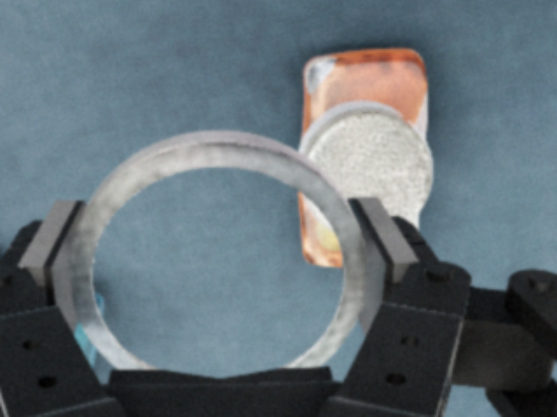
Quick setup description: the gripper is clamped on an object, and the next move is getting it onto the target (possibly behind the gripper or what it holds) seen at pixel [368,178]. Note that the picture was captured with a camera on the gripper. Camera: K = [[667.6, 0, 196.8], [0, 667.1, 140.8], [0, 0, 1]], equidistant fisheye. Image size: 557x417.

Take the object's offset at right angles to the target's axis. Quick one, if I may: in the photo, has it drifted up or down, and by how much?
Up, 15.5 mm
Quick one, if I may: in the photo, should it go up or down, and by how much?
Down, 15.5 mm
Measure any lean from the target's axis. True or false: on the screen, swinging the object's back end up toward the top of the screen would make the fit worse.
False
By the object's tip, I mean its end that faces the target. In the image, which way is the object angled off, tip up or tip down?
Tip up
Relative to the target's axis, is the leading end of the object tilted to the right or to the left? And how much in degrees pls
Left, 5 deg
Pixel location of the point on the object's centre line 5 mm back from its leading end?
[218, 280]
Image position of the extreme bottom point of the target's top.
[364, 241]
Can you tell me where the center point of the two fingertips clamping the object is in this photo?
[217, 240]
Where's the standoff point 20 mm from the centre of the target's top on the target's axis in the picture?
[375, 191]
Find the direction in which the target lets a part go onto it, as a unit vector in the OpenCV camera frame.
[0.11, -0.20, 0.97]
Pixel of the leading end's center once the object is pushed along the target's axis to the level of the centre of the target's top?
[245, 139]
